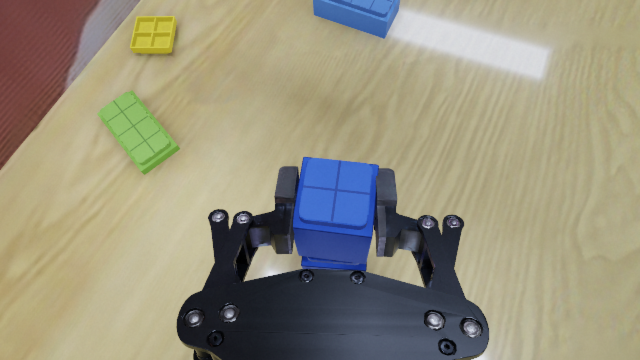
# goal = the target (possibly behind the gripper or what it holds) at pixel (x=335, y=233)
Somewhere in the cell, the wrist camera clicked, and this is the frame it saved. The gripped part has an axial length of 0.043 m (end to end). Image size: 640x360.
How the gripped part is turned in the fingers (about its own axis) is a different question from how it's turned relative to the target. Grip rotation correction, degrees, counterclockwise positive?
+5.9°
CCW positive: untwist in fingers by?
+5.9°
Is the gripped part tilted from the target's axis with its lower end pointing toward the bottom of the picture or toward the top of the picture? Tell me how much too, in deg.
4.1° down
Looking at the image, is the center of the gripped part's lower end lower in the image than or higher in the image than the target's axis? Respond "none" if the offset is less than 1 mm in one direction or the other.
higher
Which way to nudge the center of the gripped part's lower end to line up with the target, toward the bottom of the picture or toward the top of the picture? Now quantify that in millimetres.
2 mm down
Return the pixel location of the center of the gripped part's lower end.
[336, 227]
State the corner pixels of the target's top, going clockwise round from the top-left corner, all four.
[310, 205], [365, 209], [362, 264], [305, 259]
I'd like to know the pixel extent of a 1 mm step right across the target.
2.1
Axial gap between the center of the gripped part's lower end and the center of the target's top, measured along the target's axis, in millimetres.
Unclear from nearly end-on: probably 0 to 16 mm. A side view would help.
